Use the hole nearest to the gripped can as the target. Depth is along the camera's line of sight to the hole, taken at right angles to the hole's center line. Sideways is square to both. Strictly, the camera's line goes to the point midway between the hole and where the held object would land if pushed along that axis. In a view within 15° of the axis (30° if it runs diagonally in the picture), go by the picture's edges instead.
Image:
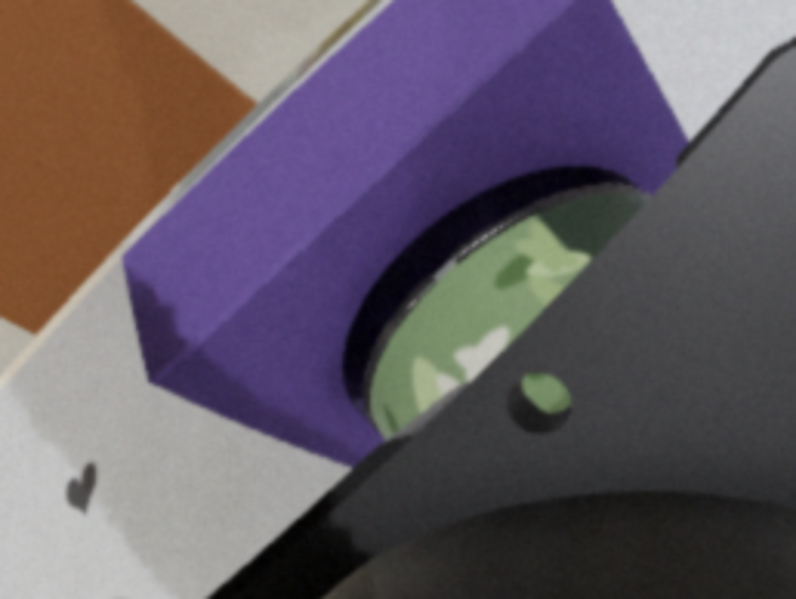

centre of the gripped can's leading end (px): x=526, y=328
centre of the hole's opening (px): x=511, y=317
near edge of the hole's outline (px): x=433, y=218
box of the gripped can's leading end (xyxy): [361, 181, 666, 444]
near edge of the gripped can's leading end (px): x=458, y=240
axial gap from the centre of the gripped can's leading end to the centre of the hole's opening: 4 mm
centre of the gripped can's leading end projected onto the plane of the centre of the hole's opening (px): x=516, y=315

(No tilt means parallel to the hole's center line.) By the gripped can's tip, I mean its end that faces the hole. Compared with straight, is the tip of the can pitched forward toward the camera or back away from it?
The tip is pitched forward toward the camera.

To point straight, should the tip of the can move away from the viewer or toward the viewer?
away
